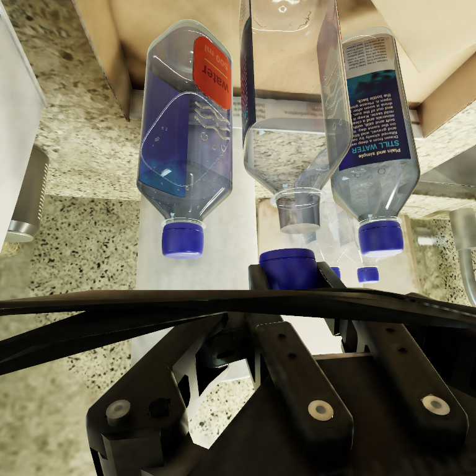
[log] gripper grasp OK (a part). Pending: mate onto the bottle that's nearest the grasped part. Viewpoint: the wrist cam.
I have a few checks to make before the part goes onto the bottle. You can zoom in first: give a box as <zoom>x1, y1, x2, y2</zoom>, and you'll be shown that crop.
<zoom>210, 170, 350, 310</zoom>
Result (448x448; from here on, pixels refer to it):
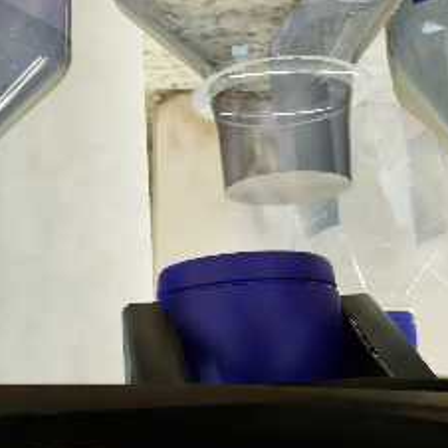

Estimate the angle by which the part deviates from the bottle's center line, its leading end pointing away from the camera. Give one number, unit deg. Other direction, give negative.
-1

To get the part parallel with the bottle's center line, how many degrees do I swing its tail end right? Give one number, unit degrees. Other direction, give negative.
-1

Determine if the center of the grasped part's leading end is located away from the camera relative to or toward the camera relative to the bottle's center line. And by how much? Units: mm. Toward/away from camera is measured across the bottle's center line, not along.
12.5 mm toward

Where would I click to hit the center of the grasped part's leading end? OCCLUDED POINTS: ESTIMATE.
[243, 267]

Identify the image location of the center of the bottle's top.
[287, 190]

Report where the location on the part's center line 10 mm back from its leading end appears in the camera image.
[248, 326]

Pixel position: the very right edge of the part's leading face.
[332, 260]

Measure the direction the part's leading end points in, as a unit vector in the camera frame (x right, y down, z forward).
[-0.05, -0.97, 0.24]

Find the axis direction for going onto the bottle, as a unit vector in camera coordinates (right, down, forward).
[-0.02, -0.97, 0.25]

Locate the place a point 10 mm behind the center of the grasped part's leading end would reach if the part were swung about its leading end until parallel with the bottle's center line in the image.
[247, 326]

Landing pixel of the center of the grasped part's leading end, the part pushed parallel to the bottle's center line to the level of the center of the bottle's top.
[237, 174]
